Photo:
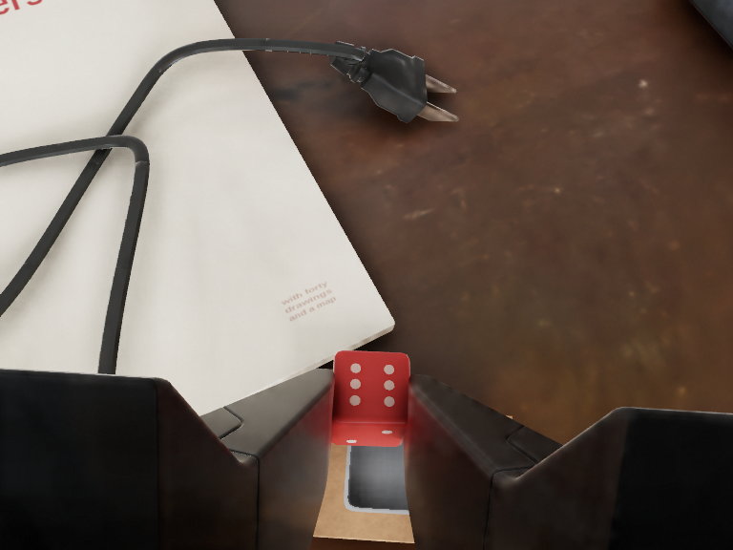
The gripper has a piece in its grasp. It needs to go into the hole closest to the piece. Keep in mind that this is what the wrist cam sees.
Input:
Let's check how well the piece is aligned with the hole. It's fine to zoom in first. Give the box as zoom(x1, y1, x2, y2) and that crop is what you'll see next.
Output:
zoom(190, 290, 450, 550)
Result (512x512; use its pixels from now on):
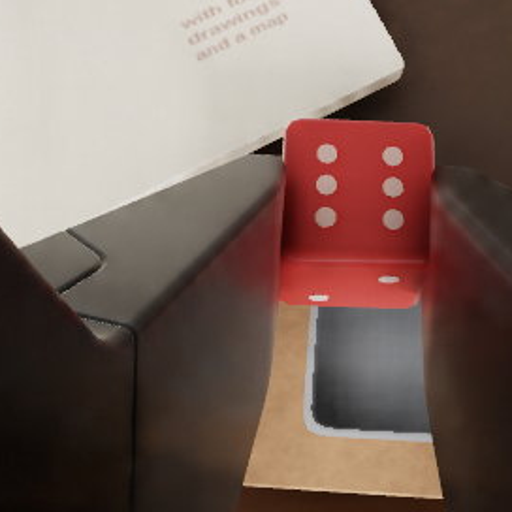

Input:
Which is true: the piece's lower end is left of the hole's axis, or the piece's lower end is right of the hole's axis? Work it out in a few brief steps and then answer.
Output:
Leading end at (348, 240), hole at (385, 355)
Gap along the axis ≈ 24.8 mm
Pushed straight in, it lands at (335, 272)
Its miss has a component of 49.4 px left
Scale that way ≈ 8.35 px/mm
Offset = 49.4 / 8.35 = 5.9 mm
So: left

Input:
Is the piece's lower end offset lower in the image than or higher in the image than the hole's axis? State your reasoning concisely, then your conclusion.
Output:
Leading end at (348, 240), hole at (385, 355)
Gap along the axis ≈ 24.8 mm
Pushed straight in, it lands at (335, 272)
Its miss has a component of 82.1 px up in the image
Scale that way ≈ 8.73 px/mm
Offset = 82.1 / 8.73 = 9.4 mm
So: higher

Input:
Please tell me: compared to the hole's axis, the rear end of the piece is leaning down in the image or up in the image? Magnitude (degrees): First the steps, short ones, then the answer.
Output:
Leading end at (348, 240)
10 mm back along its center line: (356, 203)
If it were straight, that would be at (355, 223)
The difference has a component of 20.7 px up in the image
At about 10.91 px/mm, that's 20.7 / 10.91 = 1.9 mm
Its rear end leans asin(1.9 / 10) = 11° that way, so its leading end points down in the image
So: up, 11°

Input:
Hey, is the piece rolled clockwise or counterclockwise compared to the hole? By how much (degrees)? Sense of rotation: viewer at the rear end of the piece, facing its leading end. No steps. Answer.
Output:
counterclockwise, 2°

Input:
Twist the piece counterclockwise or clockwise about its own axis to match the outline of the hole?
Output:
clockwise

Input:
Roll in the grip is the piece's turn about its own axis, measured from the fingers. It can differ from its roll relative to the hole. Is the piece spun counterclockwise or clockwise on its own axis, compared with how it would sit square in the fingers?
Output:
counterclockwise
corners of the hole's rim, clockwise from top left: (320, 277), (456, 287), (453, 436), (309, 426)
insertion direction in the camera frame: [-0.06, 0.38, 0.92]
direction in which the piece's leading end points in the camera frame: [-0.07, 0.55, 0.83]
